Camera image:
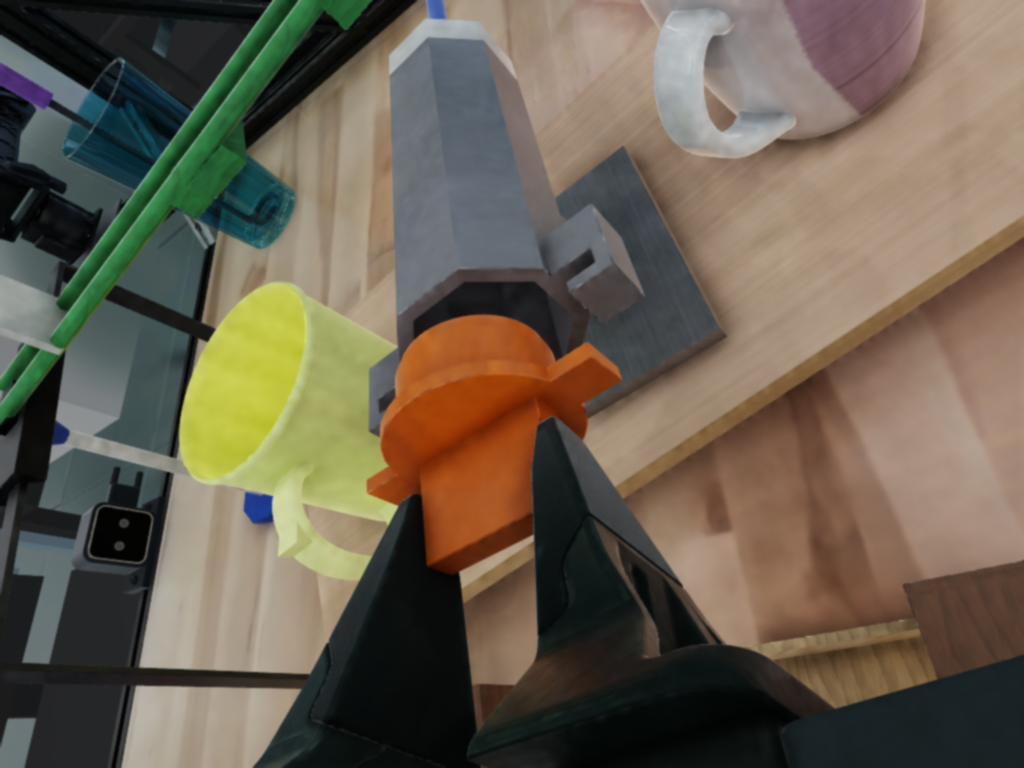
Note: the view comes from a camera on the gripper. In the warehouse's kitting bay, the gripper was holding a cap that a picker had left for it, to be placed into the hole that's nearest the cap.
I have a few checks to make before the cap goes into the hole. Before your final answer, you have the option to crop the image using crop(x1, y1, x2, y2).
crop(240, 200, 660, 620)
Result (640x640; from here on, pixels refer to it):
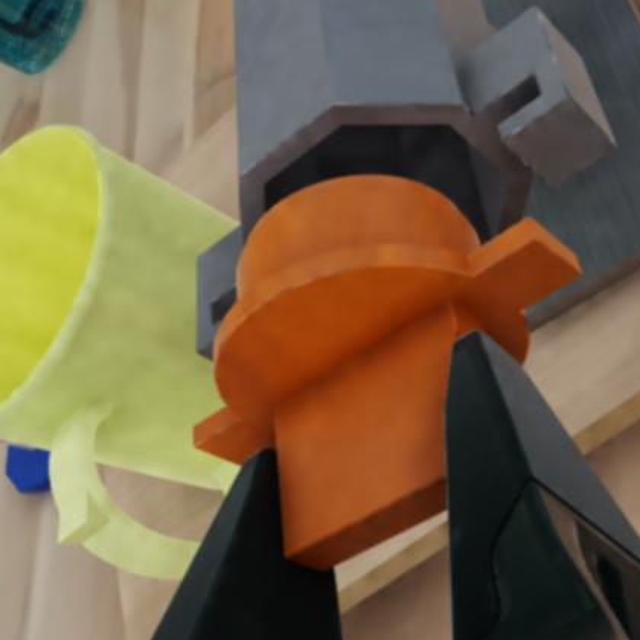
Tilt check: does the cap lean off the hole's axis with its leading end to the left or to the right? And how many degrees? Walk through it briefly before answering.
Leading end at (357, 253)
30 mm back along its center line: (382, 414)
If it were straight, that would be at (378, 408)
The difference has a component of 2.8 px to the right
At about 7.15 px/mm, that's 2.8 / 7.15 = 0.4 mm
Its back end leans asin(0.4 / 30) = 1° that way, so its leading end points to the left
Final answer: Left, 1 degree
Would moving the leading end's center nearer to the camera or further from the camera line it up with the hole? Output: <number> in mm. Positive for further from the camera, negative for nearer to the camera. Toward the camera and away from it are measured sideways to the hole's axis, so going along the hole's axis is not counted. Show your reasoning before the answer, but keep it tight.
Leading end at (357, 253), hole at (385, 218)
Gap along the axis ≈ 9.7 mm
Pushed straight in, it lands at (352, 211)
Its miss has a component of 11.9 px nearer to the camera
Scale that way ≈ 4.29 px/mm
Offset = 11.9 / 4.29 = 2.8 mm
Final answer: 2.8
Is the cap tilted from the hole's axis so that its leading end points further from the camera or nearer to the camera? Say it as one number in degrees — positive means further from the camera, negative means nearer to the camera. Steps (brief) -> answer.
Leading end at (357, 253)
30 mm back along its center line: (382, 414)
If it were straight, that would be at (378, 408)
The difference has a component of 6.3 px further from the camera
At about 4.07 px/mm, that's 6.3 / 4.07 = 1.5 mm
Its back end leans asin(1.5 / 30) = 3° that way, so its leading end points nearer to the camera
Final answer: -3
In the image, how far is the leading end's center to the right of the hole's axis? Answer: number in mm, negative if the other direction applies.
-5.4
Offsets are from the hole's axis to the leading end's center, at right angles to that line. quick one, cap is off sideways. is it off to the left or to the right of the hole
to the left
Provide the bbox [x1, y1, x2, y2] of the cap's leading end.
[241, 171, 470, 322]
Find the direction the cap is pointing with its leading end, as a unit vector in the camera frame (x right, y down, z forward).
[-0.15, -0.77, 0.62]
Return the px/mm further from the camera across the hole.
4.2
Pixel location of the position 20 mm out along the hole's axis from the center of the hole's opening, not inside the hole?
(400, 308)
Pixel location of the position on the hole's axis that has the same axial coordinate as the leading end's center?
(392, 260)
